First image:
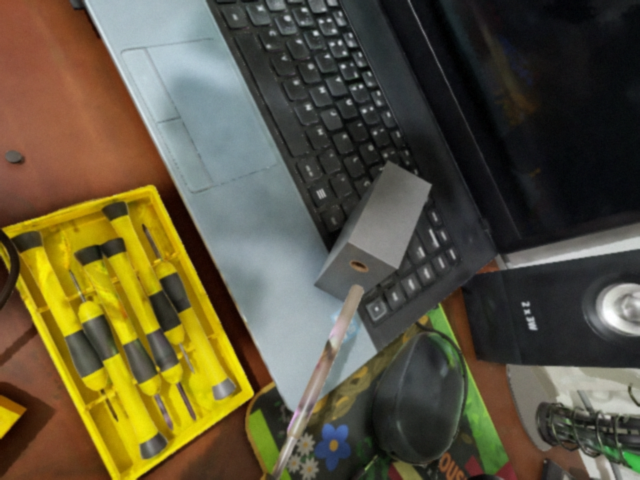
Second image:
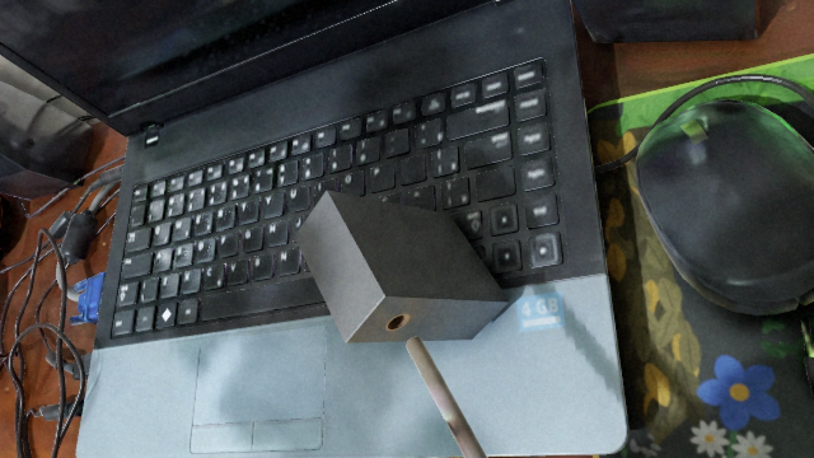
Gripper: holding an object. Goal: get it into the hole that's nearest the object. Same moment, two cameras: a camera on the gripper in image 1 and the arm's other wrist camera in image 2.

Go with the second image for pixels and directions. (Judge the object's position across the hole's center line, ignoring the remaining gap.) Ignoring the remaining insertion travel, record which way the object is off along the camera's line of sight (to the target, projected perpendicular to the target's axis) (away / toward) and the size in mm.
Toward, 4.3 mm
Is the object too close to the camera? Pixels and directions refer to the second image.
Yes.
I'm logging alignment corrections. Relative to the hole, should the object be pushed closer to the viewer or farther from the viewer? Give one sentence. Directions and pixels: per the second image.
It should be pushed farther from the viewer.
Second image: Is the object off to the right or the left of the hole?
It's off to the right.
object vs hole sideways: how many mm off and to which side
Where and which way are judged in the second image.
1.5 mm, right
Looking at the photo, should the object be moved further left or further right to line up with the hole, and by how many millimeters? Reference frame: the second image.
Further left, 1.5 mm
